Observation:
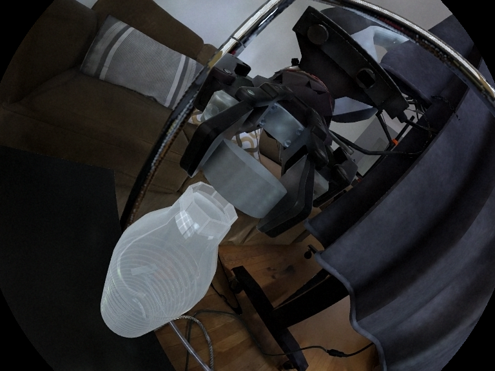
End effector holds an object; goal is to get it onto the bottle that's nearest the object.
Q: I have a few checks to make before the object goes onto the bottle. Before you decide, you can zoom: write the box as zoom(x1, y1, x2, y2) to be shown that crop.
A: zoom(150, 130, 290, 270)
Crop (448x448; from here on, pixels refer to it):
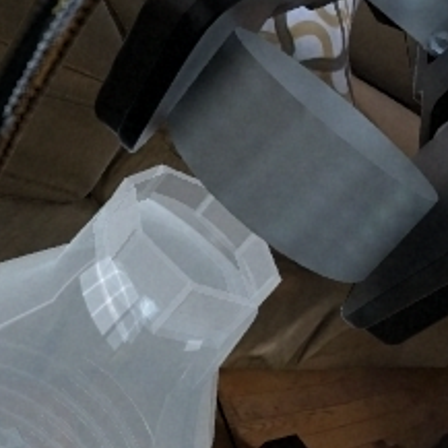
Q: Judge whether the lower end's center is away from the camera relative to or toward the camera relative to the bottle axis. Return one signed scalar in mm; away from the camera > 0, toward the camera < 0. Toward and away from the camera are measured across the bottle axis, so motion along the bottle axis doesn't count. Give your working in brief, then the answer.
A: Lower end at [272, 189], bottle at [205, 231]
Gap along the axis ≈ 11.9 mm
Pushed straight on, it lands at [214, 255]
Its miss has a component of 12.2 px toward the camera
Scale that way ≈ 4.0 px/mm
Offset = 12.2 / 4.0 = 3.0 mm
Answer: -3.0
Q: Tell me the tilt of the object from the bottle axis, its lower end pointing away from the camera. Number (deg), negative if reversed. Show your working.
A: If it were straight, the object would be seen about 67° from end-on
It's seen about 73° from end-on
Its back end leans 73 - 67 = 6° away from the camera, so its lower end points toward the camera
Answer: -6
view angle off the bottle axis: 60 degrees
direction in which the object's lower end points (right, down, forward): [-0.64, 0.74, 0.23]
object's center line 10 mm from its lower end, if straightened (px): [328, 126]
